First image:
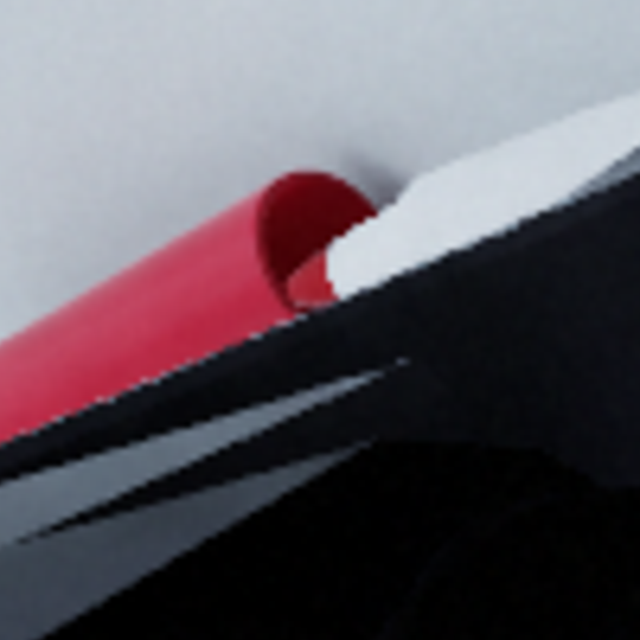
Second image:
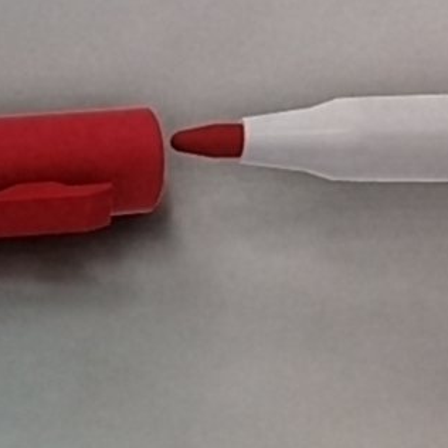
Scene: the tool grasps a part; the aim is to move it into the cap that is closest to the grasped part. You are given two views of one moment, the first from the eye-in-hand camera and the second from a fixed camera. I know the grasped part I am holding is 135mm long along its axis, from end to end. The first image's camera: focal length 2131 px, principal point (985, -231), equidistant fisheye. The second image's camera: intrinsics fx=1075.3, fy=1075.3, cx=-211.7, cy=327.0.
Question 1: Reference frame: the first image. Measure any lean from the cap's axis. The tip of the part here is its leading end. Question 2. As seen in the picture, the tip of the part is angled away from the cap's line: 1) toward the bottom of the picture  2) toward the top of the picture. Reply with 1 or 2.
2
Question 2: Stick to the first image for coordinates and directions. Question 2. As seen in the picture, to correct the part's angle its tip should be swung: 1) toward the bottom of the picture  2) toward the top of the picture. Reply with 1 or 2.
1
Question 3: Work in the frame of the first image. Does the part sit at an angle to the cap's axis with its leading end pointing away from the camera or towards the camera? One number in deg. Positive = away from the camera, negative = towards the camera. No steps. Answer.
3
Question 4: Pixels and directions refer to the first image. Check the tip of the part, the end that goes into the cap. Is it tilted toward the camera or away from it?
Away from it
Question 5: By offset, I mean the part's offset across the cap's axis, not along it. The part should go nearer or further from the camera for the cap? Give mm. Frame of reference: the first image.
Further, 4.6 mm.
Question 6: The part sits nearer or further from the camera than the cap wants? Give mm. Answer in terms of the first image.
Nearer, 4.6 mm.
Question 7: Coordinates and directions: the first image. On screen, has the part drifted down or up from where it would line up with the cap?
Down
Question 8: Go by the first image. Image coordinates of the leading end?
(294, 290)
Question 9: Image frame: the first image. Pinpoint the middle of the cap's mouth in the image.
(328, 251)
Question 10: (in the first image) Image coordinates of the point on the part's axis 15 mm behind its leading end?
(448, 243)
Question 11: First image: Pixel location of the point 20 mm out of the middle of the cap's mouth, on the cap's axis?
(530, 135)
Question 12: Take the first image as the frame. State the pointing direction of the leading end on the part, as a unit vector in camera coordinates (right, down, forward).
[-0.78, 0.34, 0.53]
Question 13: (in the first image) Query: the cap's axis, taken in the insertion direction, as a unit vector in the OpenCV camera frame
[-0.75, 0.46, 0.48]
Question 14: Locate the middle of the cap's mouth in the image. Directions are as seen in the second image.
(149, 159)
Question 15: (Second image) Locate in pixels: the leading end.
(170, 141)
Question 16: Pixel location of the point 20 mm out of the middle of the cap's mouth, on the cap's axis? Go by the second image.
(345, 143)
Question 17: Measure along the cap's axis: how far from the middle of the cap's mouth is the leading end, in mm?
0.9 mm
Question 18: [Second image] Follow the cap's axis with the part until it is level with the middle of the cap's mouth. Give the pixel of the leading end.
(161, 142)
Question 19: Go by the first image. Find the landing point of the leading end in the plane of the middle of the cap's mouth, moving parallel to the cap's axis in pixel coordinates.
(286, 295)
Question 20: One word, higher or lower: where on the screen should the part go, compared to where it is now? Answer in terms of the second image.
lower
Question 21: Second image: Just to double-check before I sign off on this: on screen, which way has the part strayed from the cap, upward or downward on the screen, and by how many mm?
Upward, 1.6 mm
